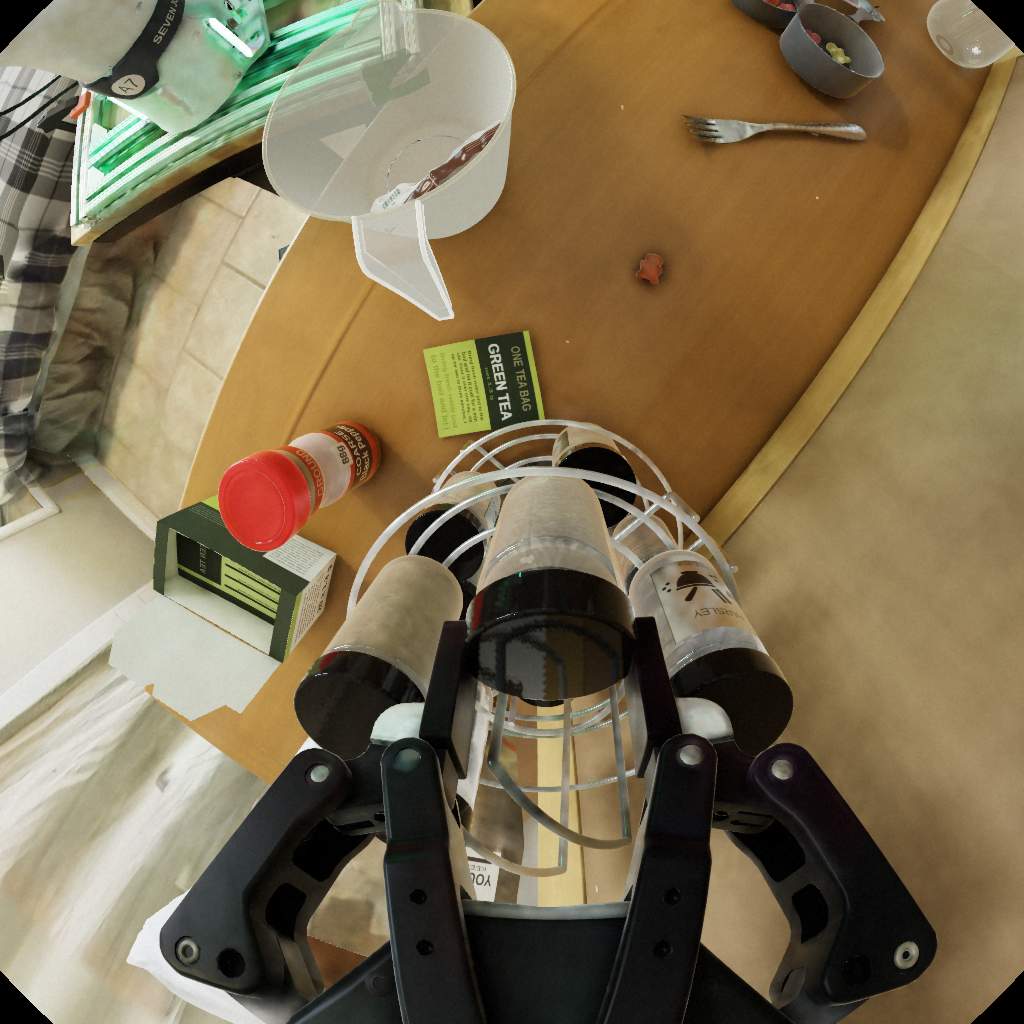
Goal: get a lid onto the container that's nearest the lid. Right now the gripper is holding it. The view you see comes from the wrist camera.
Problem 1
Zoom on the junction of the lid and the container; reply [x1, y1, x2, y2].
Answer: [410, 450, 660, 700]
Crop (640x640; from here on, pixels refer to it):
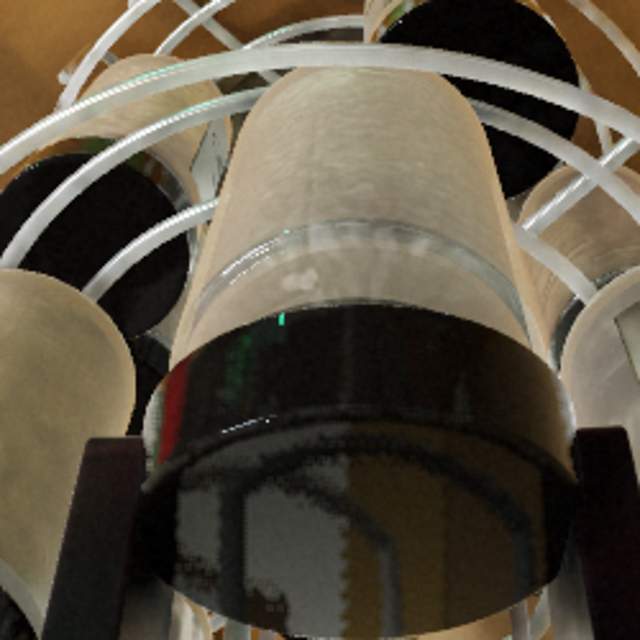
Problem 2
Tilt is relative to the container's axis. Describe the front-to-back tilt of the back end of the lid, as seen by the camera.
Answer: Leaning away from the camera
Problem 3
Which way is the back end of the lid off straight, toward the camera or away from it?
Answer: Away from the camera, by 22.3°.
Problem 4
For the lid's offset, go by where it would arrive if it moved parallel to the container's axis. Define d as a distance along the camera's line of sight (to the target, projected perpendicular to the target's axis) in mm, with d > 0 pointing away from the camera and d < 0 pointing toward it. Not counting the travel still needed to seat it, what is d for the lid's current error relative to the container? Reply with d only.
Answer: -0.9
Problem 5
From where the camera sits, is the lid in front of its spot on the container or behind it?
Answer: in front
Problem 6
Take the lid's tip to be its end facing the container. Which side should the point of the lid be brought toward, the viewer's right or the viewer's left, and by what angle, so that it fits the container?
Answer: The viewer's right, 1.7°
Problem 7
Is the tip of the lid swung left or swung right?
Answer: It's swung left.
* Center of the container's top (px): (358,401)
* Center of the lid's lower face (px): (359,443)
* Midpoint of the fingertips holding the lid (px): (361,484)
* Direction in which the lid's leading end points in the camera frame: [0.04, -0.67, 0.74]
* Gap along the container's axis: 10.1 mm
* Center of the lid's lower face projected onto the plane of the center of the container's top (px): (360,394)
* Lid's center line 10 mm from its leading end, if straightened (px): (358,499)
